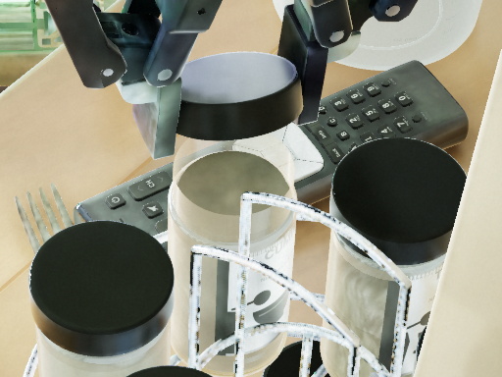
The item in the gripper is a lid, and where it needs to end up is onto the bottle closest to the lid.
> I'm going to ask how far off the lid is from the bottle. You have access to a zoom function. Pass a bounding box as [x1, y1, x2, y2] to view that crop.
[70, 30, 350, 310]
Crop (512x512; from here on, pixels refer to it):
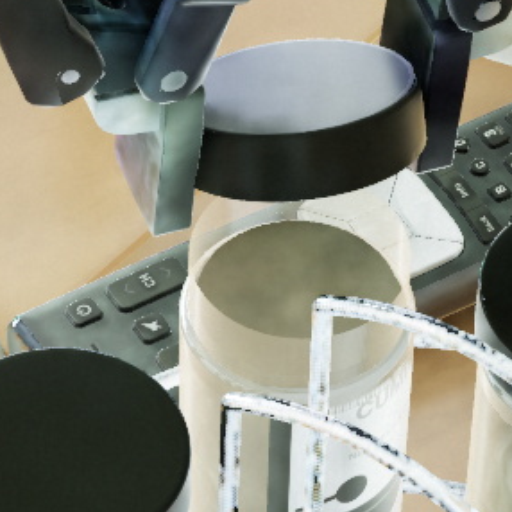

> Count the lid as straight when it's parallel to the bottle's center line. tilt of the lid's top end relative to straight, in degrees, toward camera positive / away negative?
-23°

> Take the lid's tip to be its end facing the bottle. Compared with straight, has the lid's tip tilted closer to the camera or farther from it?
Closer to the camera.

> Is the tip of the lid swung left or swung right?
It's swung right.

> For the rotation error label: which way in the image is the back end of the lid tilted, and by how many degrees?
Left, 8°

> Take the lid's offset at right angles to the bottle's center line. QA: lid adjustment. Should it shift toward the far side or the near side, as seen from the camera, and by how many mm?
Near side, 12.5 mm
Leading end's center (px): [299, 149]
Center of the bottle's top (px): [298, 296]
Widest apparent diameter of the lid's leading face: 254 px
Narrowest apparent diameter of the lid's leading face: 100 px
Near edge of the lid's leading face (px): [290, 202]
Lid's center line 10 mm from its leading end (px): [294, 97]
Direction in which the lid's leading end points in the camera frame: [0.09, 0.90, 0.43]
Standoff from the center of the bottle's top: 25.1 mm
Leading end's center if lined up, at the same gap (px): [301, 202]
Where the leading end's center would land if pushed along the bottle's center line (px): [296, 244]
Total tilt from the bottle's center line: 25°
